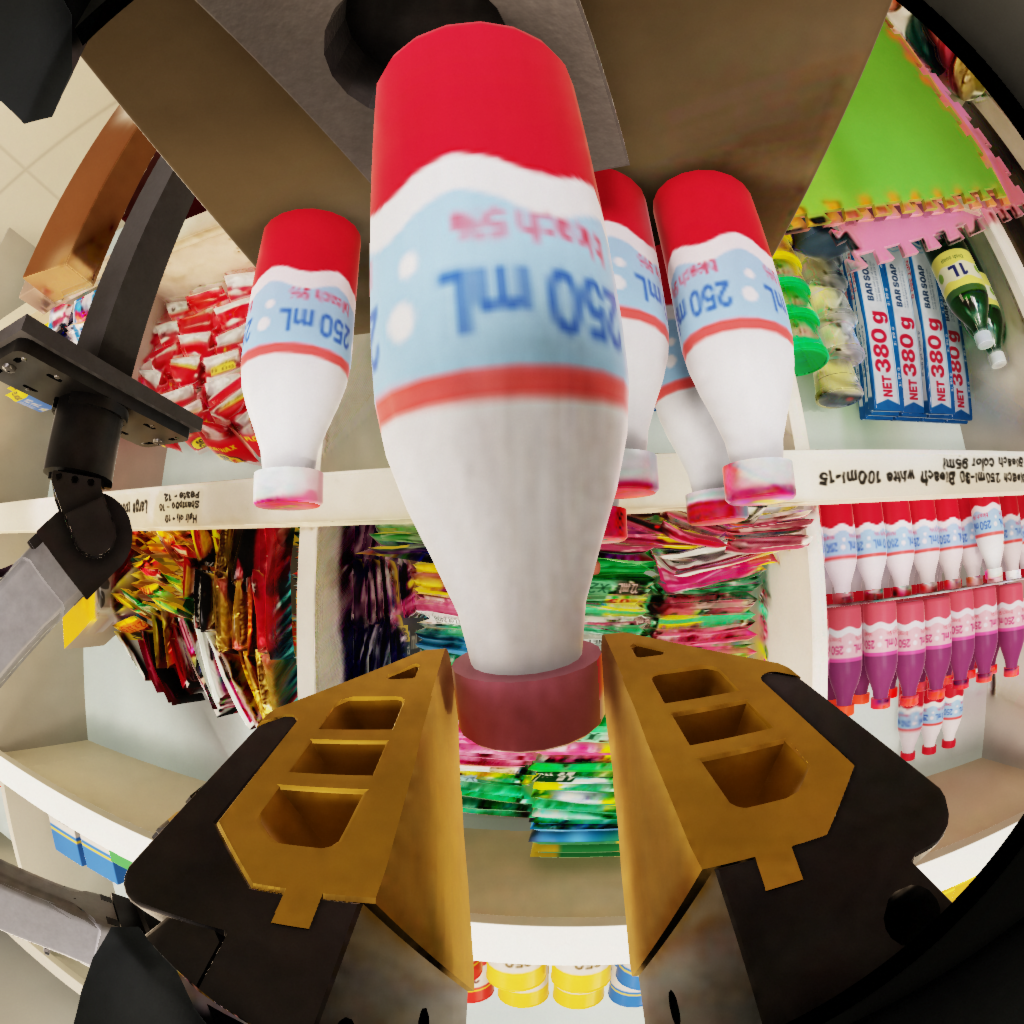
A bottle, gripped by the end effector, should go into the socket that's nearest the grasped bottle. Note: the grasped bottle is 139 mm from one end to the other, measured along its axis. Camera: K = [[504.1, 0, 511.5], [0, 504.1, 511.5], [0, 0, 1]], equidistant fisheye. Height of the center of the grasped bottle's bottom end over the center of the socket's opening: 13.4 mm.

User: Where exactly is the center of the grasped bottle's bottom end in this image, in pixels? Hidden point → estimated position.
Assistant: (474, 88)

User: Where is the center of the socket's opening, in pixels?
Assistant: (416, 50)

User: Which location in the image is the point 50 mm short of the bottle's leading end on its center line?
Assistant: (489, 254)

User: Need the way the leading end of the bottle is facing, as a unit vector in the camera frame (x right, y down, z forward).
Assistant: [-0.09, -1.00, 0.01]

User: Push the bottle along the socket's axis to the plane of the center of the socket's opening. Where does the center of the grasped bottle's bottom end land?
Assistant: (476, 65)

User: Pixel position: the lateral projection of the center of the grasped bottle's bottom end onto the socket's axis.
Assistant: (409, 72)

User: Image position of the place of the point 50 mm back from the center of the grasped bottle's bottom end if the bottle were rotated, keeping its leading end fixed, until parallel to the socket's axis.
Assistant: (464, 225)

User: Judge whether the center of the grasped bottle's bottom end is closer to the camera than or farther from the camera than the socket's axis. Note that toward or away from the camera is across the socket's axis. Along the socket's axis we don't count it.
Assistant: Farther

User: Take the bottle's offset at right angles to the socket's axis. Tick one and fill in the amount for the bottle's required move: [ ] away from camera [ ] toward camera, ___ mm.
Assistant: Toward camera, 2.8 mm

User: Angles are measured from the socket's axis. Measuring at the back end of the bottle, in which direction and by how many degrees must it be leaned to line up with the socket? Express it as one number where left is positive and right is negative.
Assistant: +7°

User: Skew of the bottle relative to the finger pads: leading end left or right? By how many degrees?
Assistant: 0°

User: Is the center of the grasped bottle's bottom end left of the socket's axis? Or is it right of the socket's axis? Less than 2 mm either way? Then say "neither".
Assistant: Right

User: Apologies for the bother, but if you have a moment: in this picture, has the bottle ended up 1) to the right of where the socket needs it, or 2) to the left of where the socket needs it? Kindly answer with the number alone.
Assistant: 1

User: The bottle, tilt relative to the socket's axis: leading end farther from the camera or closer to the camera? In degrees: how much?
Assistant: Closer, 10°

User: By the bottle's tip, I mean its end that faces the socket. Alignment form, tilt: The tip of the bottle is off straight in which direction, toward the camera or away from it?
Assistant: The tip is off straight by 10° toward the camera.
